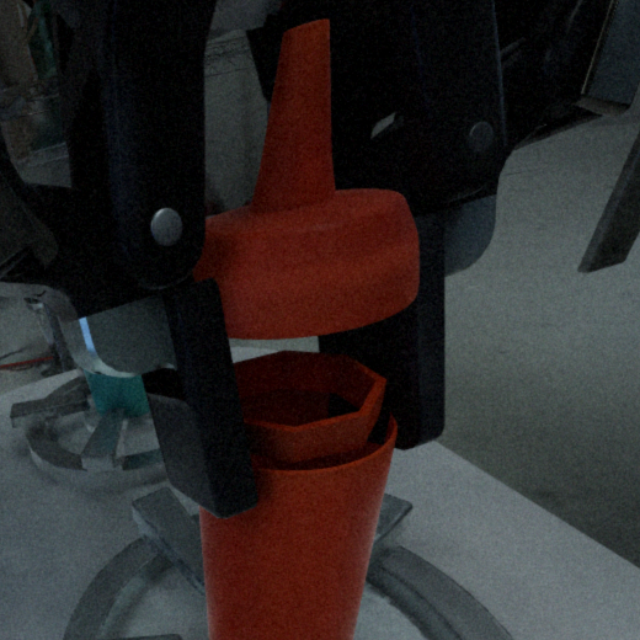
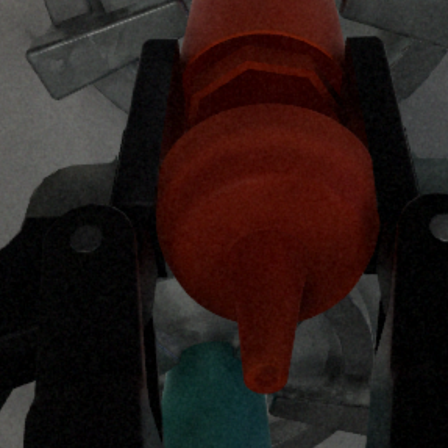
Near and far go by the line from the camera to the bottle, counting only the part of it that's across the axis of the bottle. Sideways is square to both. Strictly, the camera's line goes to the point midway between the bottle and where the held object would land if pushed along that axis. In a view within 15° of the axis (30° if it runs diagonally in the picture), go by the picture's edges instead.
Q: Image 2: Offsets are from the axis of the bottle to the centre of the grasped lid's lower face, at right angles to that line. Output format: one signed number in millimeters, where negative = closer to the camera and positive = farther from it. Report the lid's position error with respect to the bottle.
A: 3

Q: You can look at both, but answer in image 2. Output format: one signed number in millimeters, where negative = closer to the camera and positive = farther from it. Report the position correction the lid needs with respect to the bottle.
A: -3

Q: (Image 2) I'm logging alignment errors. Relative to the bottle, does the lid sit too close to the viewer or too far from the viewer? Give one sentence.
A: It sits too far from the viewer.
